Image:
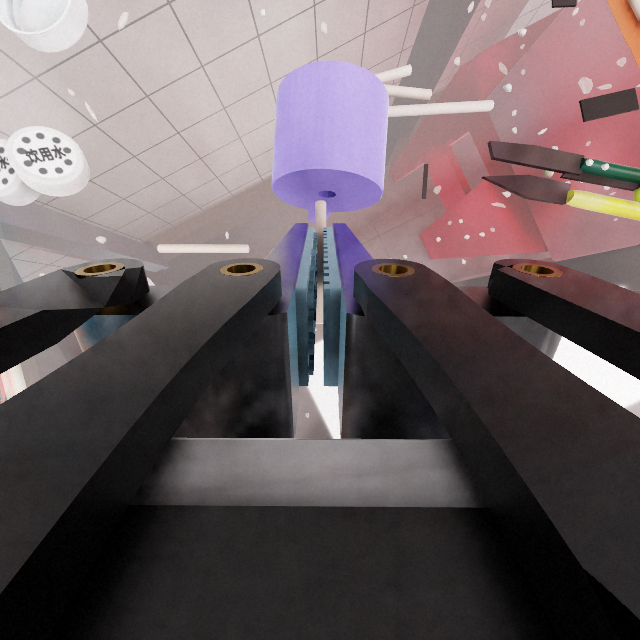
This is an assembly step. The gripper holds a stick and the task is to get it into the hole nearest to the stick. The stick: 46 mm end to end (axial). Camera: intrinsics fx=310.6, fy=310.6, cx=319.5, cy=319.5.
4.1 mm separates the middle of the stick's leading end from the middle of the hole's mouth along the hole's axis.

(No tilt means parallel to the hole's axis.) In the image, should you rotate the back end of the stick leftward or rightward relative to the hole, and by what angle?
Leftward, 3.3°

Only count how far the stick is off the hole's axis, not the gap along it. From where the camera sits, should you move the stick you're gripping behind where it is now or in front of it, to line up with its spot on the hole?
Behind

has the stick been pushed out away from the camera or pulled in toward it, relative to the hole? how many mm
pulled in toward the camera, 3.3 mm

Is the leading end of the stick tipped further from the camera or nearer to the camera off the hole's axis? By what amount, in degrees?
further, 1.6°

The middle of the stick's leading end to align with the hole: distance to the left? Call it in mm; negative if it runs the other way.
-2.2

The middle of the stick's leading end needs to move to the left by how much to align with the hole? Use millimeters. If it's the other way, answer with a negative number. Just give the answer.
-2.2
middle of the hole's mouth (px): [327, 194]
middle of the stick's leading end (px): [320, 201]
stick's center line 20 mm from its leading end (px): [320, 254]
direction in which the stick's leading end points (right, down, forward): [0.00, -1.00, 0.01]
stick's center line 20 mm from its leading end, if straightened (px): [317, 254]
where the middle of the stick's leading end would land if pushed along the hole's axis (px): [321, 190]
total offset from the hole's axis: 4.0 mm
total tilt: 3.7°
